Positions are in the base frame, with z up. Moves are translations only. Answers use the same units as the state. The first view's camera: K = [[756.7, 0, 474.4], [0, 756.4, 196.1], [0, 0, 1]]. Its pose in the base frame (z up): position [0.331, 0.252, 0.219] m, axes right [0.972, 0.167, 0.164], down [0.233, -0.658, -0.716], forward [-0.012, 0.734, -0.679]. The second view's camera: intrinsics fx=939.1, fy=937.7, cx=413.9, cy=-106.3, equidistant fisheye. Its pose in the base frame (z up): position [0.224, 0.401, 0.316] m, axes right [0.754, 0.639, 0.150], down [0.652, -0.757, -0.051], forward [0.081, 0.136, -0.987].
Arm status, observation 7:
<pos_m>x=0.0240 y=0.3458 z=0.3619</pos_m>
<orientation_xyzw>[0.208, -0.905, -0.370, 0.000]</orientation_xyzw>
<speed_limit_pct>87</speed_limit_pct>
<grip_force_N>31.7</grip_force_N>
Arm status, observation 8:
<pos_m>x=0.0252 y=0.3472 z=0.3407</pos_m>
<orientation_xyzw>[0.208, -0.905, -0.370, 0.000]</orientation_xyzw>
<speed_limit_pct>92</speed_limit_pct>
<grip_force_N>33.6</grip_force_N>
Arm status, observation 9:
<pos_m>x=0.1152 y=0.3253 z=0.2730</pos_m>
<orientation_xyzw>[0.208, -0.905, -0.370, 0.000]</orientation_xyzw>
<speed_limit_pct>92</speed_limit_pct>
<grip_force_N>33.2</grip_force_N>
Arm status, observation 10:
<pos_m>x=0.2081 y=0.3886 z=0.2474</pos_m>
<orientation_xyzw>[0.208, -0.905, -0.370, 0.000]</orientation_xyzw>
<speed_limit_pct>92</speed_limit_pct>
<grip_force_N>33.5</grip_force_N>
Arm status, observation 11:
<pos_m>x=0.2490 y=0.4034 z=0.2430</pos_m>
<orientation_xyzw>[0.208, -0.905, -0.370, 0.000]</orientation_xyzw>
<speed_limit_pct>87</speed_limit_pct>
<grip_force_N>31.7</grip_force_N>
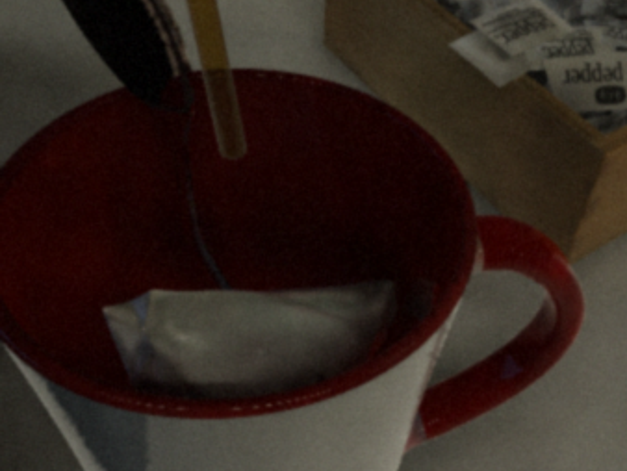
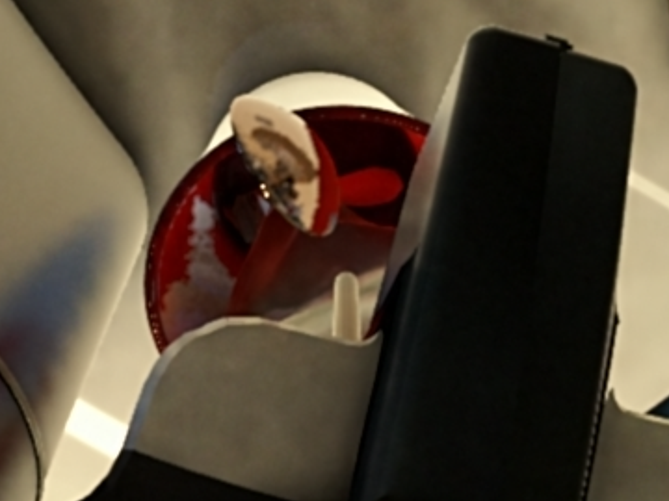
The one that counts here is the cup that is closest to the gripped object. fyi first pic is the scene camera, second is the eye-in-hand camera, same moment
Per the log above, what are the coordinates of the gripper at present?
x=0.2490 y=0.4034 z=0.2430
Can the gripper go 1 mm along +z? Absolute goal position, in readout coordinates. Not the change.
x=0.2490 y=0.4034 z=0.2440
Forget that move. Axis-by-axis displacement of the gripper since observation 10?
x=0.0409 y=0.0148 z=-0.0044
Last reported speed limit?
87%
